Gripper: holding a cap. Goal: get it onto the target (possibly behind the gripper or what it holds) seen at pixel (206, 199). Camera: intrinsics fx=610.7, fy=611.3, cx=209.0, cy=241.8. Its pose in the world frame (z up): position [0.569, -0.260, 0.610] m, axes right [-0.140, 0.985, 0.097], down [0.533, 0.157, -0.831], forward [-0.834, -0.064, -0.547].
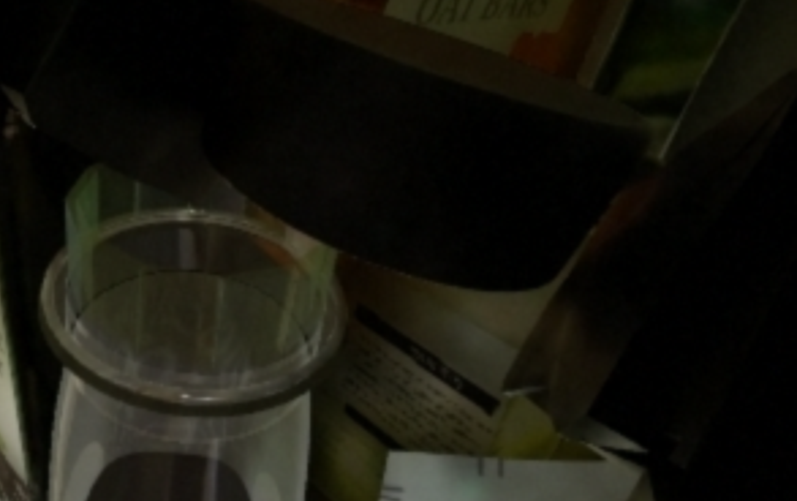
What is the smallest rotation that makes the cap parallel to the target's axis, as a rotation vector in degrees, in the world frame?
[9, 6, 0]
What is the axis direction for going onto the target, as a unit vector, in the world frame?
[0.00, 0.00, -1.00]
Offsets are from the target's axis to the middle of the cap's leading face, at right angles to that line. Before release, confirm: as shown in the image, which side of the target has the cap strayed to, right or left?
Right
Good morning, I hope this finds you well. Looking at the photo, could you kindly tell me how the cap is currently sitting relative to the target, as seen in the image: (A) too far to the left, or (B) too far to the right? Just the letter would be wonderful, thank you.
B
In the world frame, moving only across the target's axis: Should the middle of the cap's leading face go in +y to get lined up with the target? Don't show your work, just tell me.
no
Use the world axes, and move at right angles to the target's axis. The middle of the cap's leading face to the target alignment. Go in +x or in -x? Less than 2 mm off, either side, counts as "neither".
-x
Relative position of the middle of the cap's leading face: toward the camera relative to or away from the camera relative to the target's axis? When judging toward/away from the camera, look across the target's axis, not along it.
toward
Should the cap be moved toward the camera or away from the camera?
away from the camera
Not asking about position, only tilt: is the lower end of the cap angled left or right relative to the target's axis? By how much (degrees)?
left, 8 degrees
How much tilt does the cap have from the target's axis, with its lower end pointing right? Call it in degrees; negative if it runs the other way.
-8
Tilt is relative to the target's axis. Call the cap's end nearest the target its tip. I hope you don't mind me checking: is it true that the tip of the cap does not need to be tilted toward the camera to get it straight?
Yes
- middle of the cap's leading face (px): [373, 189]
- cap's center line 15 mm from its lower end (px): [433, 47]
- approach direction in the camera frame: [-0.10, 0.83, 0.55]
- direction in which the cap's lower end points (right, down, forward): [-0.26, 0.85, 0.45]
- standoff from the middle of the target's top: 7.3 mm
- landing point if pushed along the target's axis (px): [357, 245]
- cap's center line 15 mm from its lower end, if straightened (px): [412, 46]
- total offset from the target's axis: 18.7 mm
